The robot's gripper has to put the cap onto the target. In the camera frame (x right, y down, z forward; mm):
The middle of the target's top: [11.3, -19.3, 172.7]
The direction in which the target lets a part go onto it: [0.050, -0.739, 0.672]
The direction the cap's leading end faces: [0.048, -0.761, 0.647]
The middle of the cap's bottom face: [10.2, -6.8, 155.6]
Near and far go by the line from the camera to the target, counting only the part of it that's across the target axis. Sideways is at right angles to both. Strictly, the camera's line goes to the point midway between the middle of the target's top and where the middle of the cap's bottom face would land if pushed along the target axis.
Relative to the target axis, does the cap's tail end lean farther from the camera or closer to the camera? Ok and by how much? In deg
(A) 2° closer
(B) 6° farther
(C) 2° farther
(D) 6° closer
C

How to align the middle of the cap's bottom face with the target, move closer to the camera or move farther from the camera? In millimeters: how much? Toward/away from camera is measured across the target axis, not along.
farther, 4.3 mm

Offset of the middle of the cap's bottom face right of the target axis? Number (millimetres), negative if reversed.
0.1
